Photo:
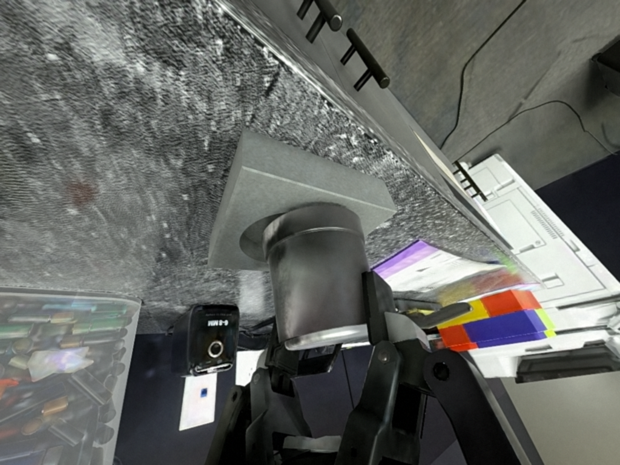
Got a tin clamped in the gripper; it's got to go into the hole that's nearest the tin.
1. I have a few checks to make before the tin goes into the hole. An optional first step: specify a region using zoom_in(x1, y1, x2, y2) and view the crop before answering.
zoom_in(200, 130, 490, 420)
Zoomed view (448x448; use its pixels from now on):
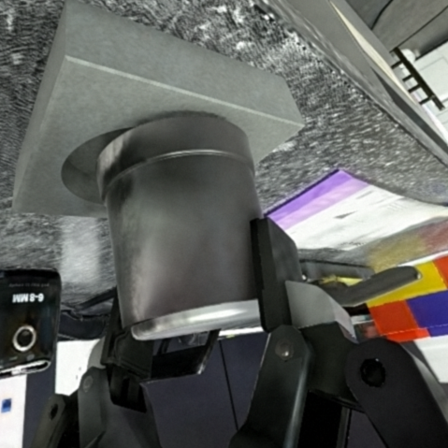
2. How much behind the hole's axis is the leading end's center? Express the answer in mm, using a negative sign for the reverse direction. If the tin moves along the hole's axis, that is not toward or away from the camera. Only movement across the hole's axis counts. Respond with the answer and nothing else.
-11
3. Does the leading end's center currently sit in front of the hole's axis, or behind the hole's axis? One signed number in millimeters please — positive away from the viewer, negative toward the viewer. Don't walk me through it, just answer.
-11
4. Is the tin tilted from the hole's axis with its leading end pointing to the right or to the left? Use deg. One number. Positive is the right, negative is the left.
0
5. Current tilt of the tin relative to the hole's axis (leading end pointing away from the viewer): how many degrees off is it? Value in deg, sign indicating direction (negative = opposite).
-1
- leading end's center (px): [173, 163]
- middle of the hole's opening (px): [140, 173]
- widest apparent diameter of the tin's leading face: 156 px
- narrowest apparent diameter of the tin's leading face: 79 px
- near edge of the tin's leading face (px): [170, 115]
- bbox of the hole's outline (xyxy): [60, 126, 215, 206]
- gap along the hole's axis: 3 mm
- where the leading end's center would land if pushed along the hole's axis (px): [172, 157]
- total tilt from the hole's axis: 1°
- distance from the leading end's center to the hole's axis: 20 mm
